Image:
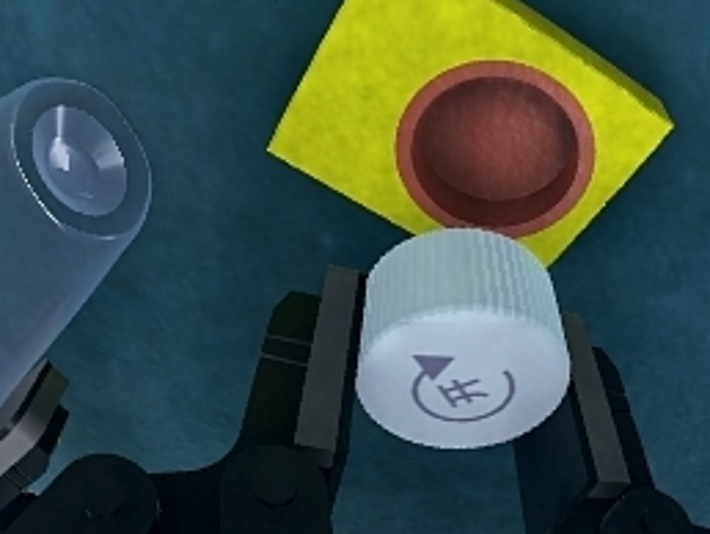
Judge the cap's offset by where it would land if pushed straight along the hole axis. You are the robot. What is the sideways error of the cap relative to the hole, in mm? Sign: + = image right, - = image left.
-3.5 mm
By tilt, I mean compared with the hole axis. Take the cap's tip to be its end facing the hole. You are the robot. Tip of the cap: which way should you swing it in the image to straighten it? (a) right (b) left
a
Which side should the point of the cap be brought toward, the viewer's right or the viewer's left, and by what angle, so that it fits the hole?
The viewer's right, 8°
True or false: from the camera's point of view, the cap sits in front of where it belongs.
False
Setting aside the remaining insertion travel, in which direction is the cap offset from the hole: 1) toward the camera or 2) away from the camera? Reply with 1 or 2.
2
